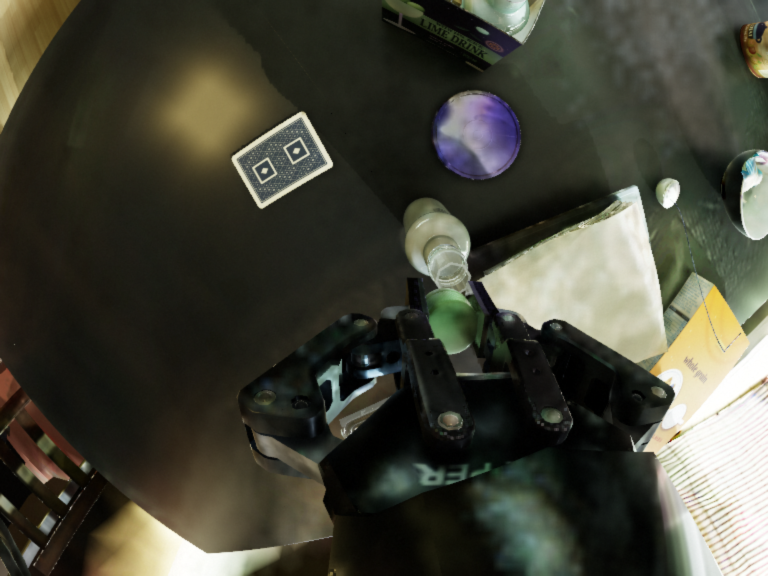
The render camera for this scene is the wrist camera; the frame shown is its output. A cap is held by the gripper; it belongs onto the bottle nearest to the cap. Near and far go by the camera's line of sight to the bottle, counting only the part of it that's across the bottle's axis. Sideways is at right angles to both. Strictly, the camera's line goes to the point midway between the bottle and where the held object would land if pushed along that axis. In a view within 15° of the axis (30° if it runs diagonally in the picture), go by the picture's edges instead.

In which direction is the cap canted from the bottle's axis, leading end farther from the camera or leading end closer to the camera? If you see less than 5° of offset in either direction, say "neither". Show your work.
Leading end at [443, 312]
20 mm back along its center line: [450, 326]
If it were straight, that would be at [449, 333]
The difference has a component of 6.2 px closer to the camera
At about 1.95 px/mm, that's 6.2 / 1.95 = 3.2 mm
Its back end leans asin(3.2 / 20) = 9° that way, so its leading end points farther from the camera
So: Farther
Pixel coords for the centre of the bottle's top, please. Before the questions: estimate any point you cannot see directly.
[453, 279]
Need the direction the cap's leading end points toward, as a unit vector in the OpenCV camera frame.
[0.02, -0.23, 0.97]
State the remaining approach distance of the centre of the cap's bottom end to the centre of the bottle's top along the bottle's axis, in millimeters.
28.7 mm
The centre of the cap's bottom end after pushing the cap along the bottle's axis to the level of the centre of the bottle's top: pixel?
[436, 289]
